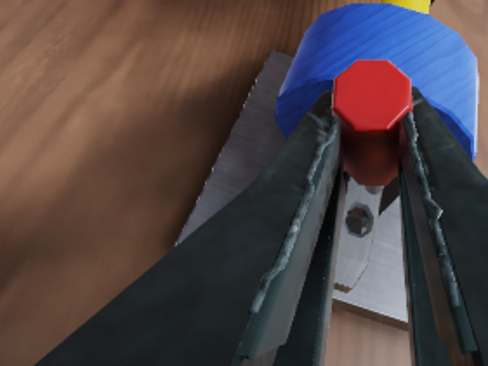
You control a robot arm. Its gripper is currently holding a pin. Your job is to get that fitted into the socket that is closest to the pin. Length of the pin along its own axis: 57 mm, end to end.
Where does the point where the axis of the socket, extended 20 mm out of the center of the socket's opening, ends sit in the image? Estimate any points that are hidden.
[378, 196]
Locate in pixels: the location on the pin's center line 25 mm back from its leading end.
[373, 156]
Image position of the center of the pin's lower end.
[374, 190]
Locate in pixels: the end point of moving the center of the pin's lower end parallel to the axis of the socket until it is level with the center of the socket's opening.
[364, 202]
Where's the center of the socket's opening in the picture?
[358, 219]
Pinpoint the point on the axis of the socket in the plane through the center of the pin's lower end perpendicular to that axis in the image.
[368, 207]
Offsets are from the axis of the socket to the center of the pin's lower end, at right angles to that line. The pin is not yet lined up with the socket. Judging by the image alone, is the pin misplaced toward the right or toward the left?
Toward the right
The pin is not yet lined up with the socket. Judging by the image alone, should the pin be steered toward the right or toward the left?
Toward the left
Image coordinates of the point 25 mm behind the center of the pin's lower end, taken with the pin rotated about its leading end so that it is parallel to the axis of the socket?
[403, 155]
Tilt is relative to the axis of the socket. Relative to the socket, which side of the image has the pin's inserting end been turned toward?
Right
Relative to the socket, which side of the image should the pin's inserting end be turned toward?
Left
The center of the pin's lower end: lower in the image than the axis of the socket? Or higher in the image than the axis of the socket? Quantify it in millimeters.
Higher, 4.6 mm
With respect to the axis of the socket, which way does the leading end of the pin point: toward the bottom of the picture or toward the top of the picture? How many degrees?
Up, 2°
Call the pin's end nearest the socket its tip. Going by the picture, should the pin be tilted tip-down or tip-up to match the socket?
tip-down
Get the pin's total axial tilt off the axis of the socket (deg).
17°
